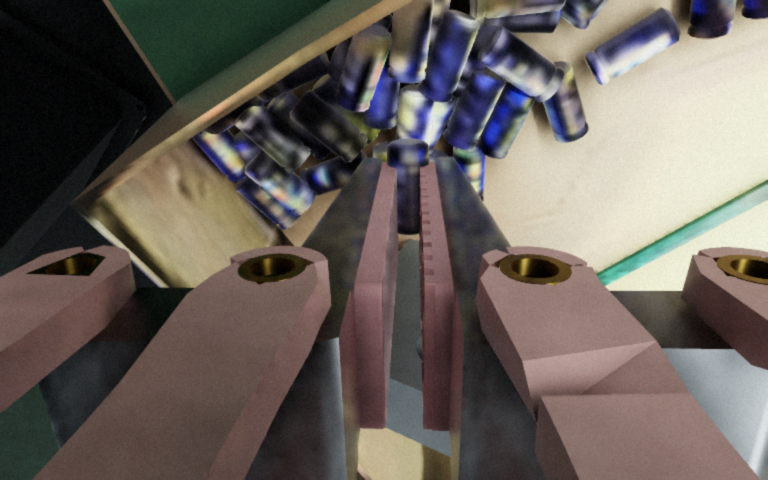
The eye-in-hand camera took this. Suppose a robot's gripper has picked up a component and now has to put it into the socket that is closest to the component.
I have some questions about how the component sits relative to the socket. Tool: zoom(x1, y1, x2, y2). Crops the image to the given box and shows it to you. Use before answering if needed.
zoom(300, 120, 660, 480)
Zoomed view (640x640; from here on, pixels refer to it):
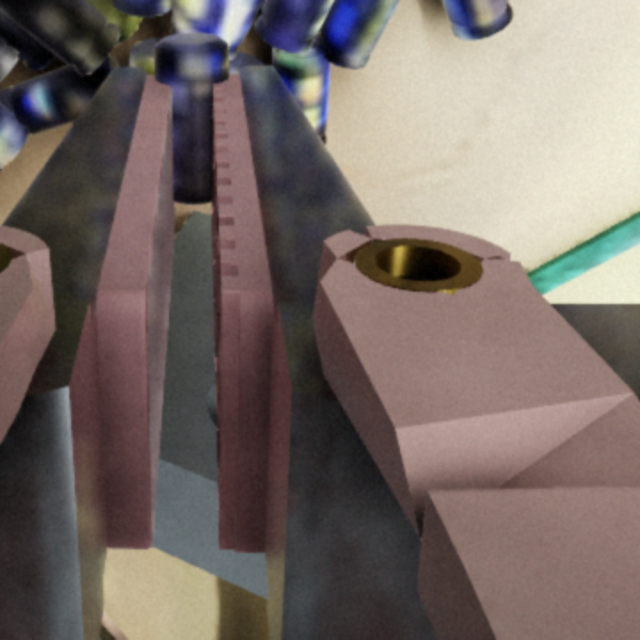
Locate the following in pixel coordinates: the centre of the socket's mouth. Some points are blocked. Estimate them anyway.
(250, 403)
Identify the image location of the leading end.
(194, 194)
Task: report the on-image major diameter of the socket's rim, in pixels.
91
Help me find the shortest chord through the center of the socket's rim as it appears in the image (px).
69
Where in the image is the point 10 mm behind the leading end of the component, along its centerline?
(192, 112)
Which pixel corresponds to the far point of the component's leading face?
(195, 181)
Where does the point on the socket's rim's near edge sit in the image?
(251, 440)
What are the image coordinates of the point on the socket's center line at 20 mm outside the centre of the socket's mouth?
(255, 296)
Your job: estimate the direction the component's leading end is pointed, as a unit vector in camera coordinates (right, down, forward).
[0.04, 0.92, 0.38]
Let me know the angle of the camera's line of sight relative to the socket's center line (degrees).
39.6
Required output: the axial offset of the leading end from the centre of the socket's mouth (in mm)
32.3
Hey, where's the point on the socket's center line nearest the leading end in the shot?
(258, 218)
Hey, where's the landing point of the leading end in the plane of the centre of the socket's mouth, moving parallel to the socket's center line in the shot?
(197, 377)
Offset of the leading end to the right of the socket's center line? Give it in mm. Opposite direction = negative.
-7.4
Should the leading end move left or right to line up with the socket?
right
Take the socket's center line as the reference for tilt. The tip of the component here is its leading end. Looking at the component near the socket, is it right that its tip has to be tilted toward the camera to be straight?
No
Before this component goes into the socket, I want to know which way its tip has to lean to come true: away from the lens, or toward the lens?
Away from the lens
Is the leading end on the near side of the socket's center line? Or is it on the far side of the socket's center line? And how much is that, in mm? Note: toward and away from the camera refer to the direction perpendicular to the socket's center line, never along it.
4.4 mm to the far side
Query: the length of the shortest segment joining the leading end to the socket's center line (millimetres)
8.6
